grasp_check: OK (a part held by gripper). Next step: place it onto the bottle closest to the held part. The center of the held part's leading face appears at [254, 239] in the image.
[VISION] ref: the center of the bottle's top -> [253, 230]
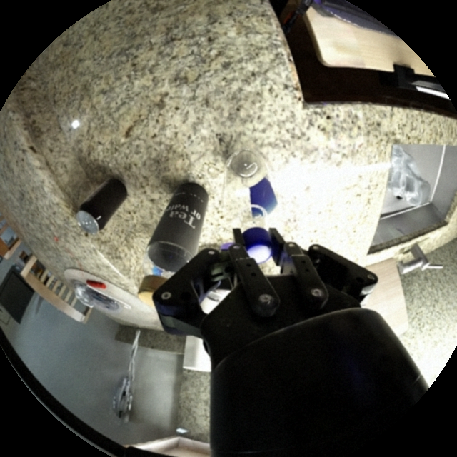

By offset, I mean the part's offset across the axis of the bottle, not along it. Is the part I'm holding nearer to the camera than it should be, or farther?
It's farther than it should be.
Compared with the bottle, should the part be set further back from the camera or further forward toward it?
Further forward
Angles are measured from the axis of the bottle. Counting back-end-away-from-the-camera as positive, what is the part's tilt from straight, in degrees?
-4 degrees
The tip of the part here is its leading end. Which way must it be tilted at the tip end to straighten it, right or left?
right
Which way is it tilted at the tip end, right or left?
left
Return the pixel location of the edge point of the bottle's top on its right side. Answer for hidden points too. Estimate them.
[266, 228]
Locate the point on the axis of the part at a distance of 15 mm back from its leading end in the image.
[257, 250]
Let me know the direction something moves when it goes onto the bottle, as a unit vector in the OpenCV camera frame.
[0.04, -0.66, 0.75]
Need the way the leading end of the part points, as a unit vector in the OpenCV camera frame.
[-0.04, -0.59, 0.80]
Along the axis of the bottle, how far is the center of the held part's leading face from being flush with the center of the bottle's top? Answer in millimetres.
10.7 mm
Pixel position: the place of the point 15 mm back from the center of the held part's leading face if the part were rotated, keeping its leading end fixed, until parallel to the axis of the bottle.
[255, 251]
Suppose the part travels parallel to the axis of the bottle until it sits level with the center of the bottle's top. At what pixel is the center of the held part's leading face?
[254, 231]
